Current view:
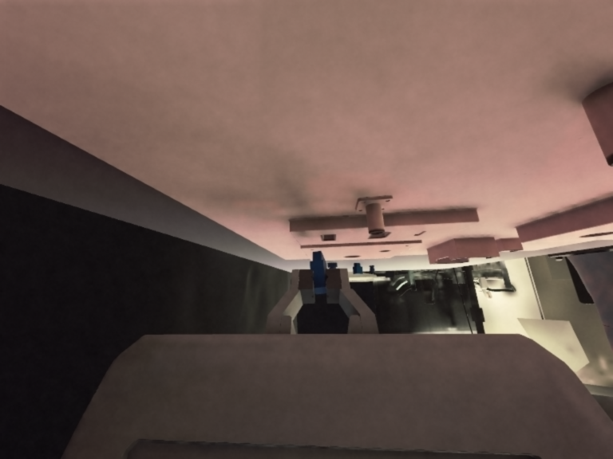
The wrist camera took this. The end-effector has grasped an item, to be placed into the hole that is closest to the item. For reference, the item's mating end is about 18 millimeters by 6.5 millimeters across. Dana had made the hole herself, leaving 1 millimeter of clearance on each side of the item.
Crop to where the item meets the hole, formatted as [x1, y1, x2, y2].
[250, 220, 350, 320]
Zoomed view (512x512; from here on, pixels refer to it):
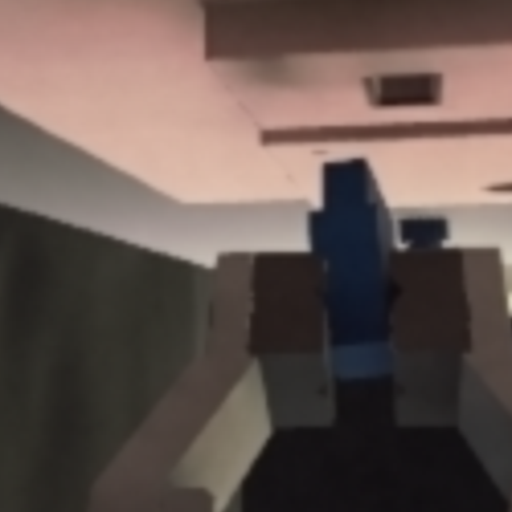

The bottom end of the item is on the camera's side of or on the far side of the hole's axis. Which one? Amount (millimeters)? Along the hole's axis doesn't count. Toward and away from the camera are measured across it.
Hard to tell from this view: somewhere between 5 mm to the camera's side and 7 mm to the far side. I'd look again from closer, or from another side.

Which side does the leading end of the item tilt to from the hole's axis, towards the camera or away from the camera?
Away

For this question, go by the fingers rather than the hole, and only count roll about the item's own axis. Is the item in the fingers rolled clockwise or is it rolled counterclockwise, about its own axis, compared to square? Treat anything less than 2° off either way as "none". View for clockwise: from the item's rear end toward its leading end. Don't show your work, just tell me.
Counterclockwise

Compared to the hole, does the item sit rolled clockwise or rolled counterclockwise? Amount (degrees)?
Counterclockwise, 10°

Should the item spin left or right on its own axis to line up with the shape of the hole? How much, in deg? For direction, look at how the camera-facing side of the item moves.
Right, 10°

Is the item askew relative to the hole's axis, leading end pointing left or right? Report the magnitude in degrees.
0°

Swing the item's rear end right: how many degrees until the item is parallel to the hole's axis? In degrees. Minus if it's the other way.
0
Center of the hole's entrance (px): (405, 91)
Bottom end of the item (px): (359, 194)
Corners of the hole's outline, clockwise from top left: (372, 77), (434, 74), (433, 103), (378, 106)
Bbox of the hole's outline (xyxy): [372, 74, 434, 106]
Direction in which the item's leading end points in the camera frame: [0.02, -0.75, 0.66]
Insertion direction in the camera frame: [-0.02, -0.97, 0.26]
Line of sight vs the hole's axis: 78°
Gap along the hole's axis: 15 mm
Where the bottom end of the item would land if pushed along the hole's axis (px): (355, 94)
